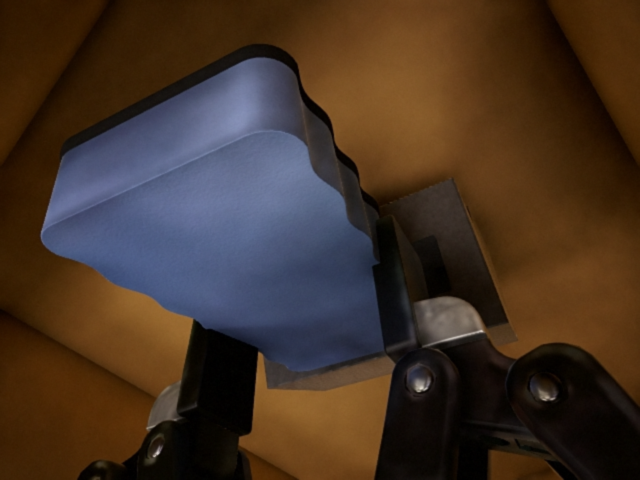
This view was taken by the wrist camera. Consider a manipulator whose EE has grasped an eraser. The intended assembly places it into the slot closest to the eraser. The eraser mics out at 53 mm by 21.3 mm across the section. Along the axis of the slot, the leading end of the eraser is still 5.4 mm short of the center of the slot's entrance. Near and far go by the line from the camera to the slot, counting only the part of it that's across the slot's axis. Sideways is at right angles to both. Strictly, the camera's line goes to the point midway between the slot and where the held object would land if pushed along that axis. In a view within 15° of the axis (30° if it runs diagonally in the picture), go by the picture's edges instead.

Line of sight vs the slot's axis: 23.6°
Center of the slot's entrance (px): [375, 284]
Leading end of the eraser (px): [358, 328]
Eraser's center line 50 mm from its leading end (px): [296, 272]
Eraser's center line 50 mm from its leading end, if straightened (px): [287, 302]
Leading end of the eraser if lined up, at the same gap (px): [370, 281]

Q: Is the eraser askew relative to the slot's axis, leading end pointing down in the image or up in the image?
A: Down

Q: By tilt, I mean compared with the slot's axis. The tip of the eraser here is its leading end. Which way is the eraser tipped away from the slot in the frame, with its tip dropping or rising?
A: dropping
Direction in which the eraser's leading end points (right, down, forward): [0.40, 0.46, 0.79]
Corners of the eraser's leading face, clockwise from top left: [298, 318], [412, 283], [428, 339], [304, 372]

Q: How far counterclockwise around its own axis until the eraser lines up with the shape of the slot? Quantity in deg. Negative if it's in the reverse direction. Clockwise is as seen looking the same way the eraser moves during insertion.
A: -0.7
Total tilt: 9.7°
